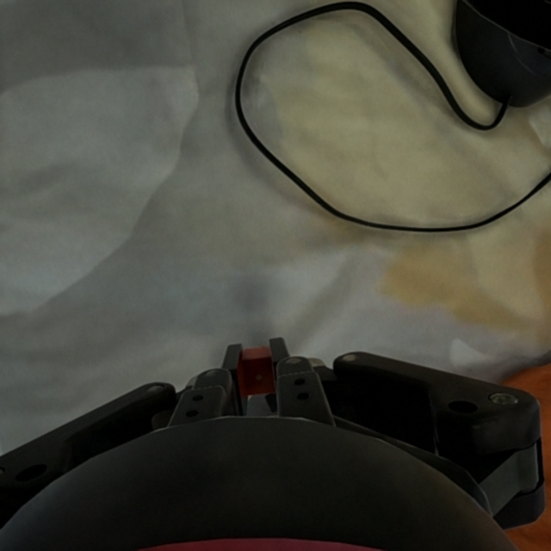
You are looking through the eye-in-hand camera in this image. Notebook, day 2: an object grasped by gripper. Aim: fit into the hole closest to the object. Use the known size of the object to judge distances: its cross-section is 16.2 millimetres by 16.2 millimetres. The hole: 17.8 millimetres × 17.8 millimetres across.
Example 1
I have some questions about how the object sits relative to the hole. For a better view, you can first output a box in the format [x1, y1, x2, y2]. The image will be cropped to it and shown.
[200, 310, 340, 450]
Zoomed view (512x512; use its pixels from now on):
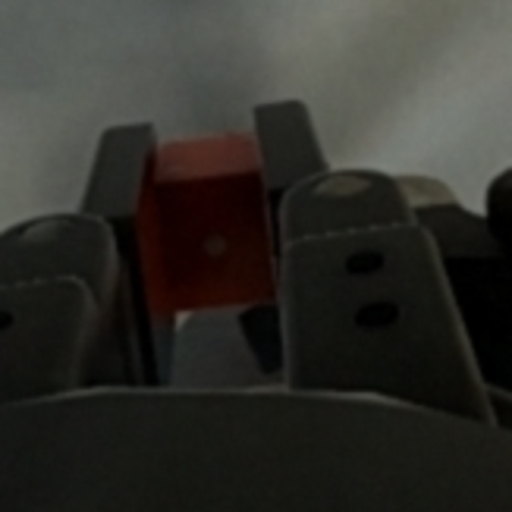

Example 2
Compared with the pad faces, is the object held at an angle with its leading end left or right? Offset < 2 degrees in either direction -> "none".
none

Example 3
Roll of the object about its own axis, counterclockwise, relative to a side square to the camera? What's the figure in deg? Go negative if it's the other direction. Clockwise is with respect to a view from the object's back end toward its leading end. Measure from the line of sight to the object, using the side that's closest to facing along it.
-10

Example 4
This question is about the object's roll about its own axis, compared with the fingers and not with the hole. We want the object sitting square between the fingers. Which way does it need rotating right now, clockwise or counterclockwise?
It needs rotating counterclockwise, by 7°.

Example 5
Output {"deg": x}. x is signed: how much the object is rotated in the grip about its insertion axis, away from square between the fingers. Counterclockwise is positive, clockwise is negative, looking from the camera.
{"deg": -7}

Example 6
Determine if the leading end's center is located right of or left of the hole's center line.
left

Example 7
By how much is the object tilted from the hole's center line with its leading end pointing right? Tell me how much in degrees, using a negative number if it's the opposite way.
-15

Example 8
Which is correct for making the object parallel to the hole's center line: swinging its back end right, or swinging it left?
left

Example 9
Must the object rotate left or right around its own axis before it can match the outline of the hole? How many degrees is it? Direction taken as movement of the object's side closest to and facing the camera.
right, 17 degrees
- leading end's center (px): (232, 281)
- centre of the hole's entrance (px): (312, 312)
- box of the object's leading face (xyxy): [157, 247, 301, 318]
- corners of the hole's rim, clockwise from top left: (234, 315), (356, 252), (397, 308), (263, 378)
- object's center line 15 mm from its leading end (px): (214, 163)
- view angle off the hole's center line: 63 degrees
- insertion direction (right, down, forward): [0.39, 0.90, 0.19]
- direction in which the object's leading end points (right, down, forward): [0.15, 0.98, 0.14]

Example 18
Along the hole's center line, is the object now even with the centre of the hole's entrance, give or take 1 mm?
no
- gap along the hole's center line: 9.3 mm
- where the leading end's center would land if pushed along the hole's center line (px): (262, 345)
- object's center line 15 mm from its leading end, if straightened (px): (183, 175)
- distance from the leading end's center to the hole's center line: 7.5 mm
